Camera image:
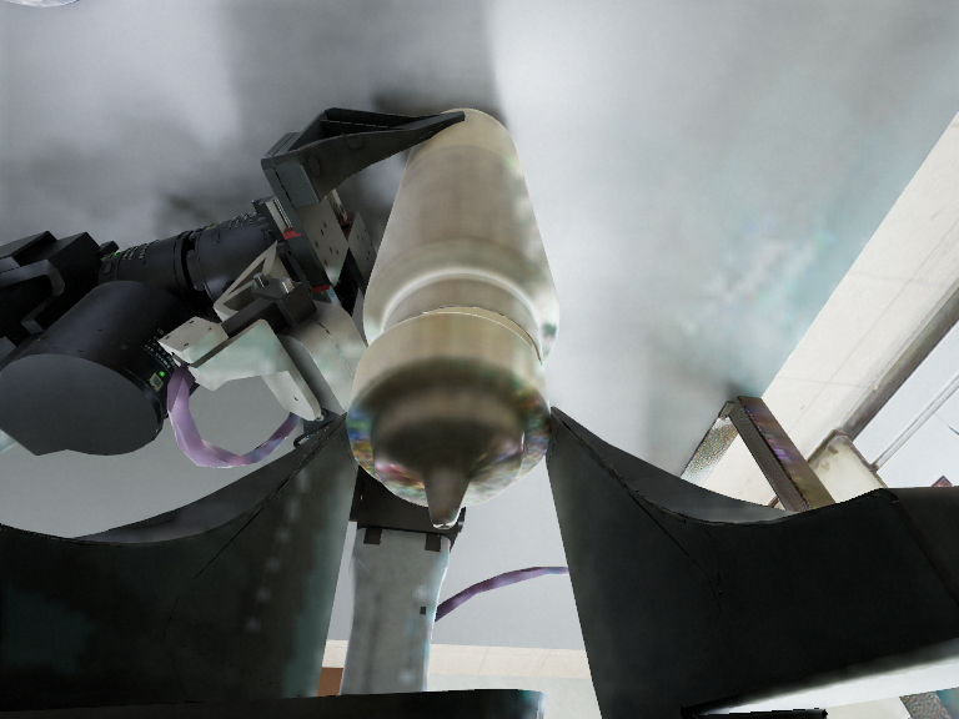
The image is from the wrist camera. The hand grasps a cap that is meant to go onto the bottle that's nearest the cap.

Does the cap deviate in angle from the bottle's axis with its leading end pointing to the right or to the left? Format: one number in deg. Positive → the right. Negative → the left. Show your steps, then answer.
Leading end at (450, 389)
30 mm back along its center line: (449, 465)
If it were straight, that would be at (447, 465)
The difference has a component of 2.2 px to the right
At about 3.76 px/mm, that's 2.2 / 3.76 = 0.6 mm
Its rear end leans asin(0.6 / 30) = 1° that way, so its leading end points to the left
=> -1

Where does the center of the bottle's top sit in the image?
(461, 374)

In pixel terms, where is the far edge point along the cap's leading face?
(449, 451)

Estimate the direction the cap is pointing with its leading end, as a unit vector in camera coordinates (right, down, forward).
[-0.04, -0.63, 0.78]

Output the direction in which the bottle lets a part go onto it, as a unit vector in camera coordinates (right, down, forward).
[-0.02, -0.62, 0.78]

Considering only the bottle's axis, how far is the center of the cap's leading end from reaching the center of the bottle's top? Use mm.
4.7 mm

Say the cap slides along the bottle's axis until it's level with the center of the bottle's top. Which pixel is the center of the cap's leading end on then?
(450, 379)
